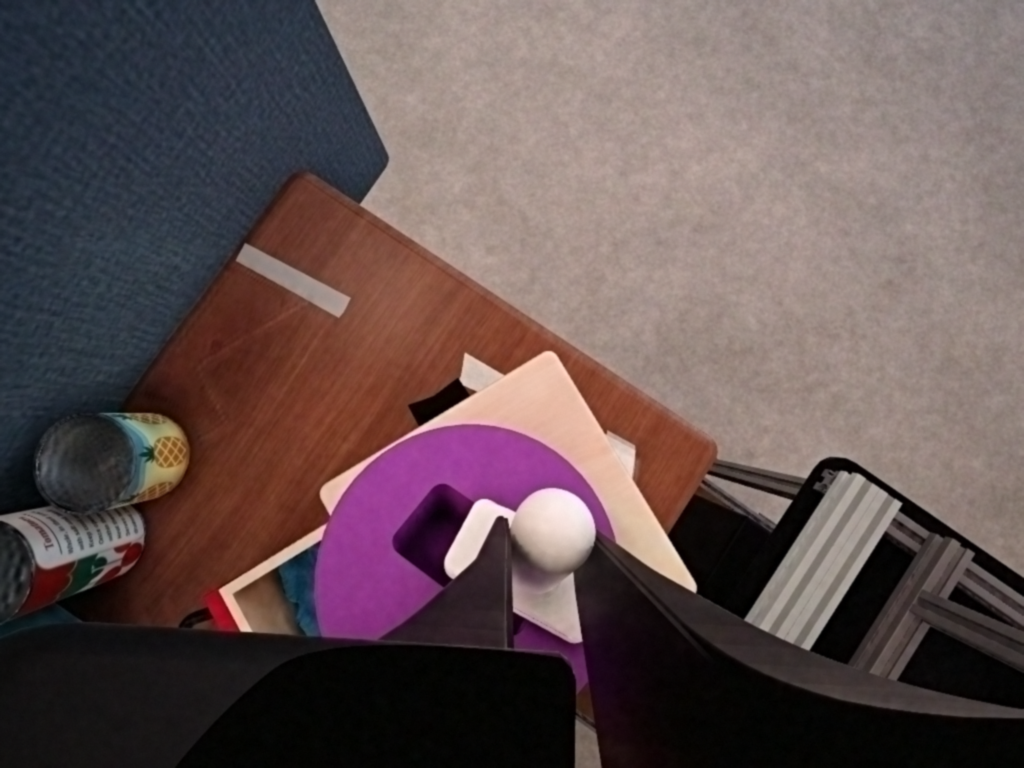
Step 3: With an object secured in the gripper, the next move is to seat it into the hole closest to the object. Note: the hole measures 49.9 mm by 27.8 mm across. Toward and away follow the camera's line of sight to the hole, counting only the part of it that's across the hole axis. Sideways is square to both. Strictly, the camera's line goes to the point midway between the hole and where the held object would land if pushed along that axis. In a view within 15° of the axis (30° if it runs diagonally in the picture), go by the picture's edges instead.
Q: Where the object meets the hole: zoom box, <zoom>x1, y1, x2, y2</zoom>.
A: <zoom>240, 328, 680, 768</zoom>
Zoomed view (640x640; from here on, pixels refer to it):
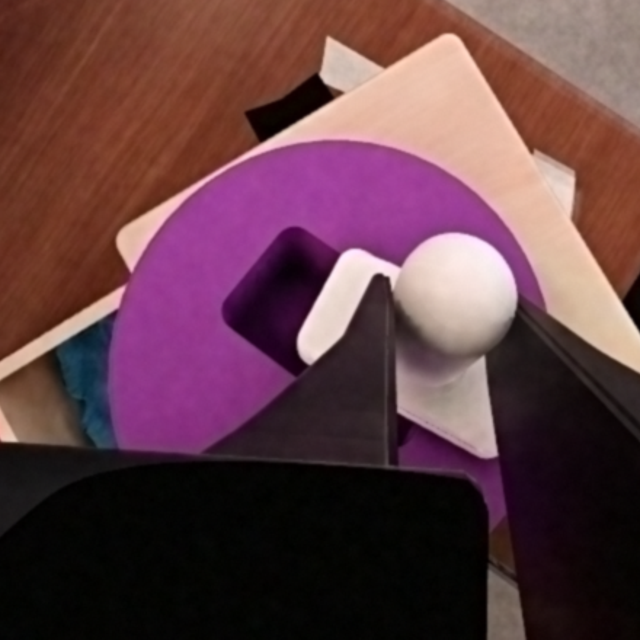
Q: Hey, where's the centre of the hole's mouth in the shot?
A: (341, 327)
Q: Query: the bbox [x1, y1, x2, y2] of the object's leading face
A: [289, 249, 535, 467]
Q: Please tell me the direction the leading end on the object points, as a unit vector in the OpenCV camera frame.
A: [-0.12, 0.54, 0.83]
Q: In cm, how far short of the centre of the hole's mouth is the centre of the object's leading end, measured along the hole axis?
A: 0.1 cm
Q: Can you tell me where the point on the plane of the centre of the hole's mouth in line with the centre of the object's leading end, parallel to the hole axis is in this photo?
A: (414, 352)
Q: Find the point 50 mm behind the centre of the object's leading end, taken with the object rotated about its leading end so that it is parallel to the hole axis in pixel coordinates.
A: (463, 270)
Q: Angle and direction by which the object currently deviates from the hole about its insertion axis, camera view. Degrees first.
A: 8° counterclockwise
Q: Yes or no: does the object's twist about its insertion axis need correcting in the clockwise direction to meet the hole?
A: Yes
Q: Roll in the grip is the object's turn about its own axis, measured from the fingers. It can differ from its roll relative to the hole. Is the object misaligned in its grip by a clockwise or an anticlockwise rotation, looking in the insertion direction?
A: Clockwise
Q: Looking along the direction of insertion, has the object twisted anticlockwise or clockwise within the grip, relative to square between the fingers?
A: clockwise
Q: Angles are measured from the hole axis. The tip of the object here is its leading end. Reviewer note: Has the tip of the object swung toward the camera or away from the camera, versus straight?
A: The tip has swung 3° away from the camera.
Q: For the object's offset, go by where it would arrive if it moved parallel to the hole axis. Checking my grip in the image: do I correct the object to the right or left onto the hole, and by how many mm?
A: Left, 17 mm
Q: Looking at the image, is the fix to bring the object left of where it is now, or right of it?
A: The fix is to bring it left.
